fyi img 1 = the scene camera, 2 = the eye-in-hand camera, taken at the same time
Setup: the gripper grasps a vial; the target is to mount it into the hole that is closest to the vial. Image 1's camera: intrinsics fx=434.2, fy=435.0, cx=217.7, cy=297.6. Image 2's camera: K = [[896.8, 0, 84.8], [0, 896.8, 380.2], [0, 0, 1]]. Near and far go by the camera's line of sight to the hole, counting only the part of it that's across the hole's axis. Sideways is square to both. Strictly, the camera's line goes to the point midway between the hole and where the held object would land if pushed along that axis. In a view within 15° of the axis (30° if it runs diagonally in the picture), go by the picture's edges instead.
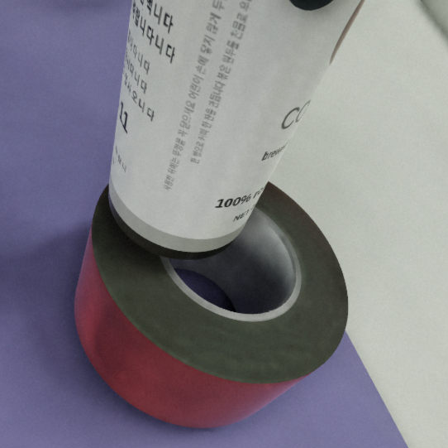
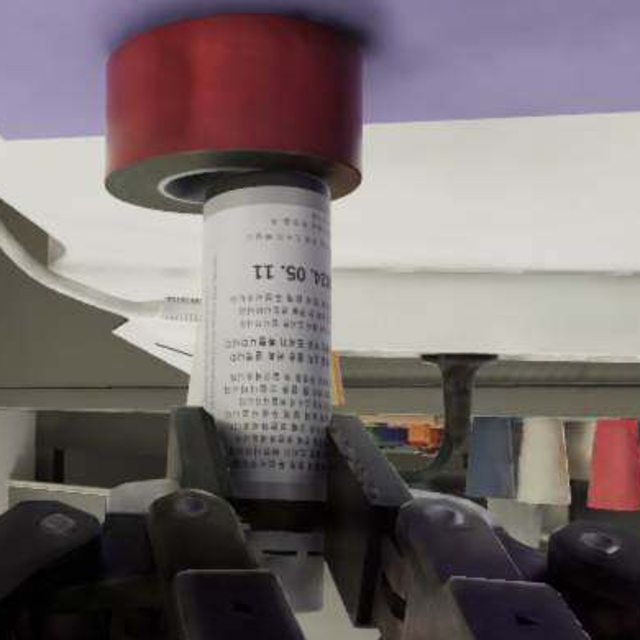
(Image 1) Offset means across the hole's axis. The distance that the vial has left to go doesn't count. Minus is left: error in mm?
-12.7 mm

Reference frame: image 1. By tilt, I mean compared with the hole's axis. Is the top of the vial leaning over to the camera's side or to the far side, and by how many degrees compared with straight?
To the camera's side, 3.7 degrees.

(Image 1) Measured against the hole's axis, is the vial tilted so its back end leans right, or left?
left

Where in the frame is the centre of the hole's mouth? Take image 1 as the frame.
(233, 250)

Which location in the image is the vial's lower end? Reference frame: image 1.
(176, 209)

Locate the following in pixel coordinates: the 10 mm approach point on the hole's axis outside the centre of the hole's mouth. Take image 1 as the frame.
(257, 216)

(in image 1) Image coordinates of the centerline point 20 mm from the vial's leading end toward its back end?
(207, 113)

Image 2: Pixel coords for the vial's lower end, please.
(266, 189)

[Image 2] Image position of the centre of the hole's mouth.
(230, 188)

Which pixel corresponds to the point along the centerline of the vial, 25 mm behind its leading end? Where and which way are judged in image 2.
(265, 317)

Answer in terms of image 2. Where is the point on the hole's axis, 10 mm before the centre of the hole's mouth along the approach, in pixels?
(229, 236)

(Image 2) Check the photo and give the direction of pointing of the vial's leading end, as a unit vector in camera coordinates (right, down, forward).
[0.04, -0.99, 0.14]

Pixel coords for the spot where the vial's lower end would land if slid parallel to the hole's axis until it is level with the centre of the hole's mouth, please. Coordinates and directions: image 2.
(266, 173)

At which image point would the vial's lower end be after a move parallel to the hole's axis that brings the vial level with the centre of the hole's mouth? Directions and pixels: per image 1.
(170, 220)
